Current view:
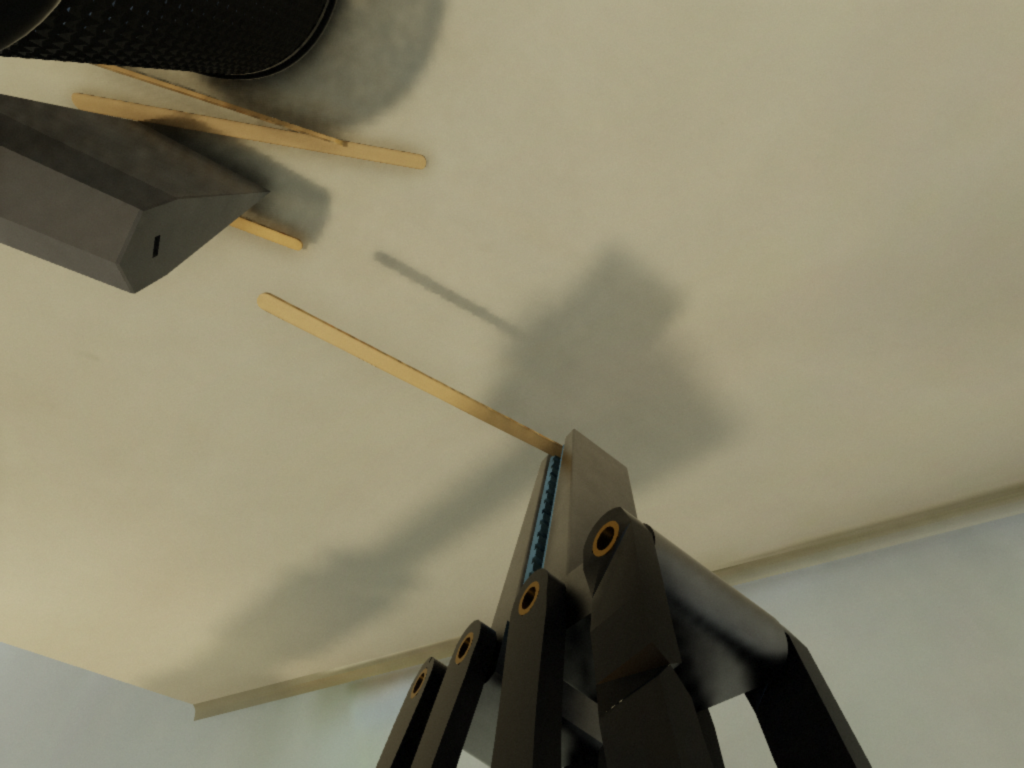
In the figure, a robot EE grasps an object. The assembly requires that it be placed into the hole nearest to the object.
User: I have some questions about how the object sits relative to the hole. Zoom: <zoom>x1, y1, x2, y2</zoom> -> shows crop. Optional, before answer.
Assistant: <zoom>70, 140, 370, 440</zoom>
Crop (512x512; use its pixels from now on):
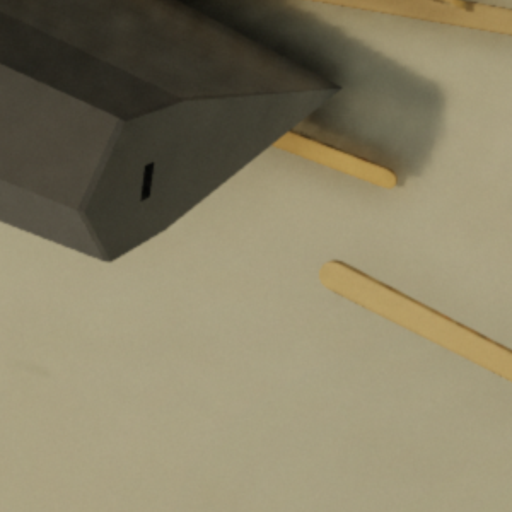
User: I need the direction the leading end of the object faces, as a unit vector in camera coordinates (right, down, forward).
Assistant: [-0.83, -0.46, -0.32]
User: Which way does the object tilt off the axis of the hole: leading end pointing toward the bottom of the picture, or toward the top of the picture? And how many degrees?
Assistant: 5° up
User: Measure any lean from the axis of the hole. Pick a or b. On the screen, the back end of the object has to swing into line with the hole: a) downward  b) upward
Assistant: b
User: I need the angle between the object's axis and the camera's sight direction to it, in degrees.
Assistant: 75
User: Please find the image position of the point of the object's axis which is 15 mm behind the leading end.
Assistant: x=418, y=318
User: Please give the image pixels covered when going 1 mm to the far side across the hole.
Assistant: 3.8
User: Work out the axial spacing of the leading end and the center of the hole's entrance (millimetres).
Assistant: 22.1
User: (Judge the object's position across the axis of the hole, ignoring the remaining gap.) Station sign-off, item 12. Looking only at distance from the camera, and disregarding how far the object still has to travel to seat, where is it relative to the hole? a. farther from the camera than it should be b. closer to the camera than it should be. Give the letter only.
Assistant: a
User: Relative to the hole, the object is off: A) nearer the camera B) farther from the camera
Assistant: B
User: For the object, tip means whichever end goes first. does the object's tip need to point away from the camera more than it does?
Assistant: no
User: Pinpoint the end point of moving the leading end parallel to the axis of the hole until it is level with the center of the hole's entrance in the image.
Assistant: x=149, y=195
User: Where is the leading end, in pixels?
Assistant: x=321, y=268
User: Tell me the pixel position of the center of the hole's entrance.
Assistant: x=147, y=181
